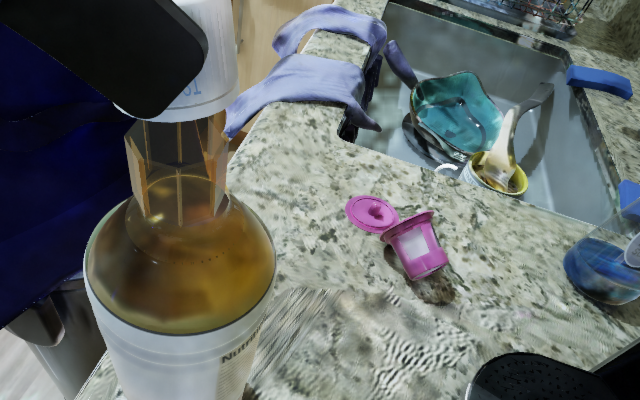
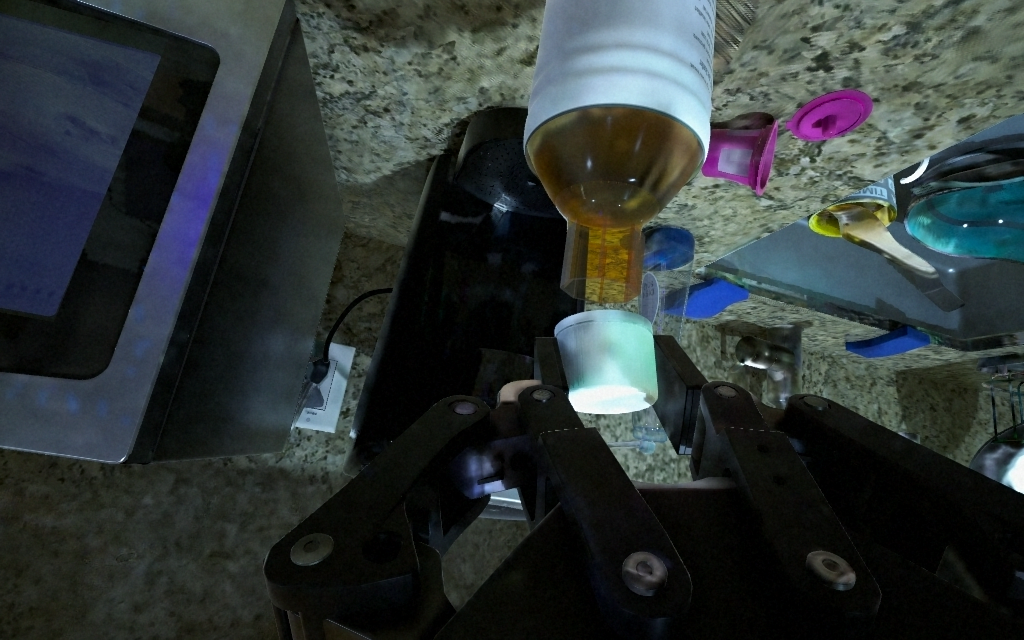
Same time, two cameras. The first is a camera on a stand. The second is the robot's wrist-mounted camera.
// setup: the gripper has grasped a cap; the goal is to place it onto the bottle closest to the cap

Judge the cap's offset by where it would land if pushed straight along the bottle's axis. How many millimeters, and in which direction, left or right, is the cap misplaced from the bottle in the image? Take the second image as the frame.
2.3 mm, right
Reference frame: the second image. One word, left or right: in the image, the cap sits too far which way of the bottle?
right
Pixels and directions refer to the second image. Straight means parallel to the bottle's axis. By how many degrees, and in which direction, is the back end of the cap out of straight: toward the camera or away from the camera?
9°, toward the camera
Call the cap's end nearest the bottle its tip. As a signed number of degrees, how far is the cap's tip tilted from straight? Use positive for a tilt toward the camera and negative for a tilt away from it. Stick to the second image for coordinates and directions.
-9°
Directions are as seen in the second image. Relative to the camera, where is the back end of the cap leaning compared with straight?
Toward the camera
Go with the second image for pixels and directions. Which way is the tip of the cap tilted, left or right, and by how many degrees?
Left, 7 degrees
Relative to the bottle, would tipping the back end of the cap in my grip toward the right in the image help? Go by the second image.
No
